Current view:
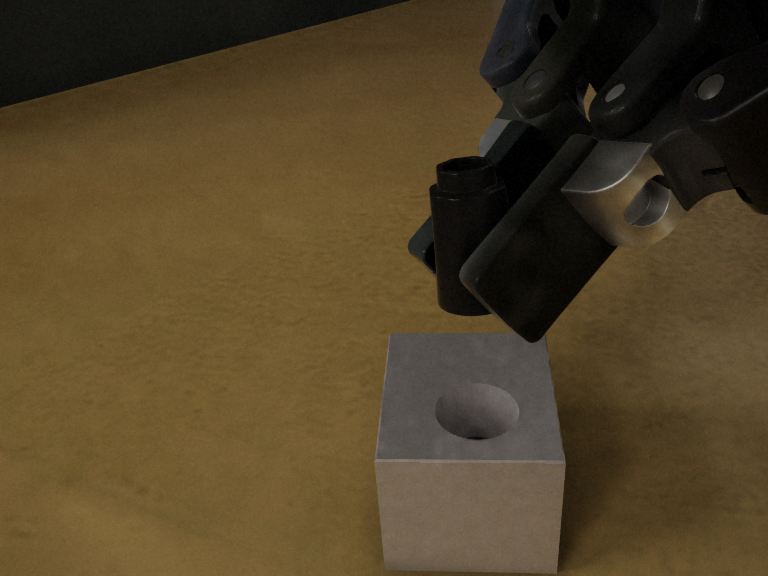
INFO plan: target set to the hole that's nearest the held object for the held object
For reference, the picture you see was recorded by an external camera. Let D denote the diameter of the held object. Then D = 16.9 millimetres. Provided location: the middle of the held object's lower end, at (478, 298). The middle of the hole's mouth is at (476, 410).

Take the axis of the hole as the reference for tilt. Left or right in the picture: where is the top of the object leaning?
Left
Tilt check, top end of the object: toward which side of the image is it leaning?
Left
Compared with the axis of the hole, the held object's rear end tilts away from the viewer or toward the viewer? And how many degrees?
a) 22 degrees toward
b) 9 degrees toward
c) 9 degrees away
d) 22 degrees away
c
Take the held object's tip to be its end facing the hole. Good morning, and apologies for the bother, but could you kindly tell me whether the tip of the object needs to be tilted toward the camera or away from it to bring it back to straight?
Away
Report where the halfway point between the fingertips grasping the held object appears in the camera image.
(469, 297)
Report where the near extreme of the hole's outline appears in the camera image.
(476, 439)
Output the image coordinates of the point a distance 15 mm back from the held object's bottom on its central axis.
(471, 231)
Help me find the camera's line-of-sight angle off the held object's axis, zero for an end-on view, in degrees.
65
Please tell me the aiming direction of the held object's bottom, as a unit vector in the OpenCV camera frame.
[0.13, 0.91, 0.40]
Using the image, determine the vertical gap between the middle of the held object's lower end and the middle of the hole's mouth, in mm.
31
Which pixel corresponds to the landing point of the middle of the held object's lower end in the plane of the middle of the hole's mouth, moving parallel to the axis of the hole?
(478, 411)
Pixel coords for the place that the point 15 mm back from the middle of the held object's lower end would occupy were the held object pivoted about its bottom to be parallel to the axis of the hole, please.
(477, 236)
